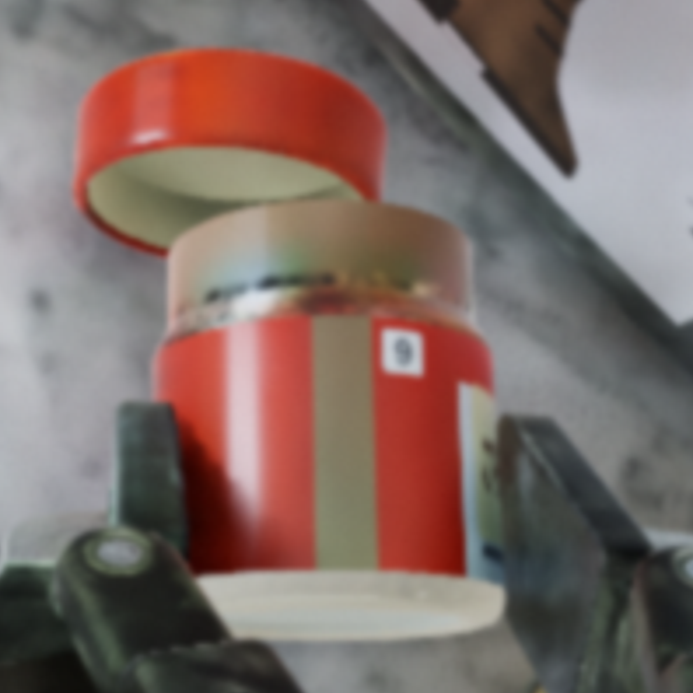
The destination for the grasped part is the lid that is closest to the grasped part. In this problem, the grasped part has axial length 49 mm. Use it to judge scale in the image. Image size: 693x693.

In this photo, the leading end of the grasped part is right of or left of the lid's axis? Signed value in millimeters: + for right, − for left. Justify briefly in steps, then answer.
Leading end at (317, 259), lid at (224, 211)
Gap along the axis ≈ 8.3 mm
Pushed straight in, it lands at (320, 202)
Its miss has a component of 95.3 px right
Scale that way ≈ 7.23 px/mm
Offset = 95.3 / 7.23 = 13.2 mm
So: +13.2
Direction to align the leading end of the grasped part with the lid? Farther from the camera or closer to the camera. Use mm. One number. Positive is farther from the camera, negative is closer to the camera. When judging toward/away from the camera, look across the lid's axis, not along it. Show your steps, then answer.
Leading end at (317, 259), lid at (224, 211)
Gap along the axis ≈ 8.3 mm
Pushed straight in, it lands at (320, 202)
Its miss has a component of 14.6 px closer to the camera
Scale that way ≈ 2.96 px/mm
Offset = 14.6 / 2.96 = 4.9 mm
So: +4.9
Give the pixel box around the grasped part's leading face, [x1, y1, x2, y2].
[168, 198, 471, 308]
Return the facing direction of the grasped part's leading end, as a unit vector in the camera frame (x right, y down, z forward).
[0.02, -0.97, 0.25]
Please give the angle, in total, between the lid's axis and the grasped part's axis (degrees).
4 degrees
